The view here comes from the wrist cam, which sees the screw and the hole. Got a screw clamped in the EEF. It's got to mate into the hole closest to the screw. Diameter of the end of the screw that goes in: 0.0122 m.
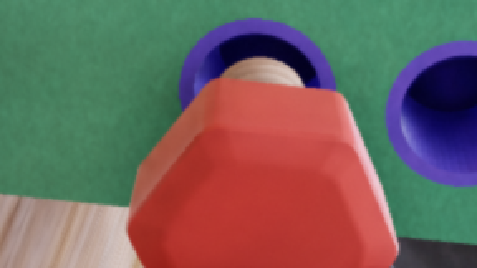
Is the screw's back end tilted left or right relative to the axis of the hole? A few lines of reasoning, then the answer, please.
Leading end at [259, 98]
30 mm back along its center line: [263, 222]
If it were straight, that would be at [224, 215]
The difference has a component of 39.8 px right
At about 10.2 px/mm, that's 39.8 / 10.2 = 3.9 mm
Its back end leans asin(3.9 / 30) = 7° that way, so its leading end points left
So: Right
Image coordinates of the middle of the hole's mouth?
[257, 93]
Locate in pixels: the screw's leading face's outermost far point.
[246, 139]
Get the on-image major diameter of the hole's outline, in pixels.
128 px
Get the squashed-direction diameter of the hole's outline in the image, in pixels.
117 px
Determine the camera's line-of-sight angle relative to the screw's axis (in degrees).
24°
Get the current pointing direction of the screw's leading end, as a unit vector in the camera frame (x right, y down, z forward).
[-0.08, -0.33, 0.94]
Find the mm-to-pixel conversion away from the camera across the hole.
7.0
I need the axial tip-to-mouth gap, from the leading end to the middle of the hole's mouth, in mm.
1.4 mm
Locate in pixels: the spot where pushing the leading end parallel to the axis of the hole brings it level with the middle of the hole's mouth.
[260, 94]
